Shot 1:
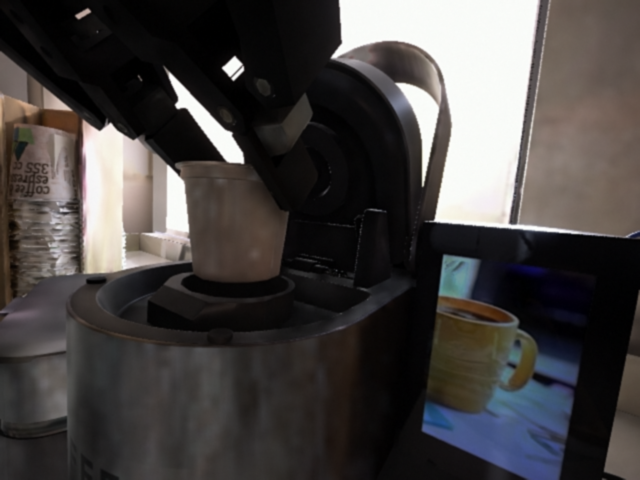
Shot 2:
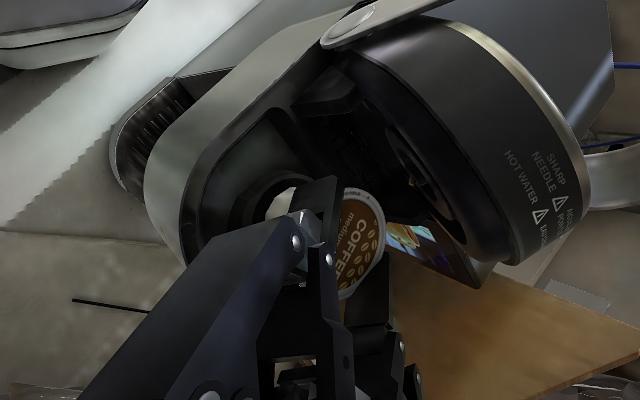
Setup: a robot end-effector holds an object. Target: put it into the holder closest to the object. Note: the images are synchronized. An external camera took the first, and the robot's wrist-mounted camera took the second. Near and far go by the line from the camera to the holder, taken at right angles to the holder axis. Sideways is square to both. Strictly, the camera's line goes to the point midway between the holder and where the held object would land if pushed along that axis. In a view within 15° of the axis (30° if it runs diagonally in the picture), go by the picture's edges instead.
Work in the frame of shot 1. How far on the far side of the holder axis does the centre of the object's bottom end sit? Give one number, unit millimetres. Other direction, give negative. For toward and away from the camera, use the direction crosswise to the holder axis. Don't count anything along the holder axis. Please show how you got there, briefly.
Shot 1: leading end at [238, 273], holder at [237, 282]
Shot 2: leading end at [294, 220], holder at [290, 219]
Let g be the gap along the axis, d the offset away from shot 1's camera, and s the offset to the right in shot 1
s ≈ 0.0 mm
In shot 1 it looks 4.1 mm out along the axis: 0.97 g + 0.26 d = 4.1
In shot 2 it looks -0.5 mm across the axis (down is positive): -0.86 d - 0.51 s = -0.5
Solving: g = 4.1 mm, d = 0.6 mm
Answer: 0.6
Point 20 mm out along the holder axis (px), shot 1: [239, 237]
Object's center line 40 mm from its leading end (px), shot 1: [241, 181]
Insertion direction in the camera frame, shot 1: [-0.07, 0.99, 0.11]
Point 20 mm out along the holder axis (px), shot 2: [310, 229]
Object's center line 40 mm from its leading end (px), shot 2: [338, 242]
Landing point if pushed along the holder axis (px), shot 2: [290, 218]
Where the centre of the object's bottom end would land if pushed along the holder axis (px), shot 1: [237, 282]
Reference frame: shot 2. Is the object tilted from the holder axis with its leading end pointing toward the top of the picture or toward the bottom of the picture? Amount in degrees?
0°
